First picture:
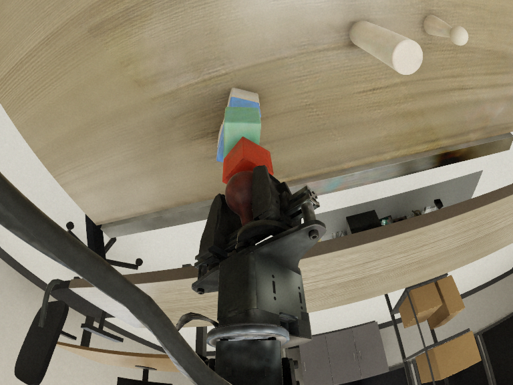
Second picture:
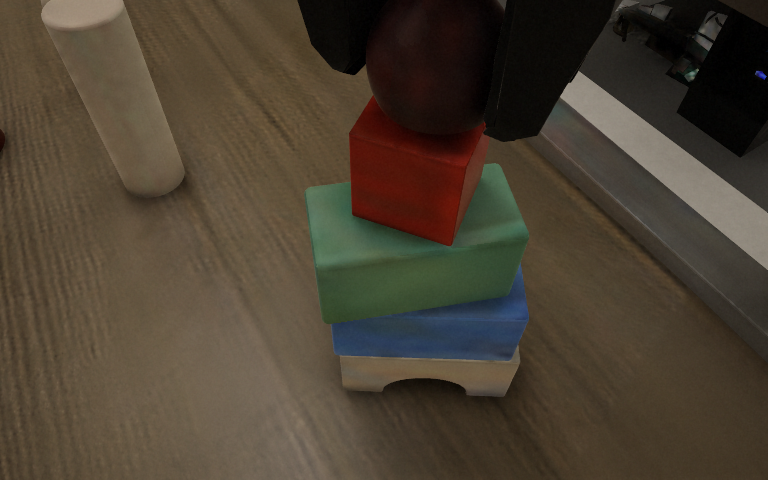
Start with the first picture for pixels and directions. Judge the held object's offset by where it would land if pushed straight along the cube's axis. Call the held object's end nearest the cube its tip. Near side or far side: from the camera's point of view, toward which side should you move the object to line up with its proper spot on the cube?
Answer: Near side
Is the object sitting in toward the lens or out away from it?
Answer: out
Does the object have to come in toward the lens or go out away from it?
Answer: in
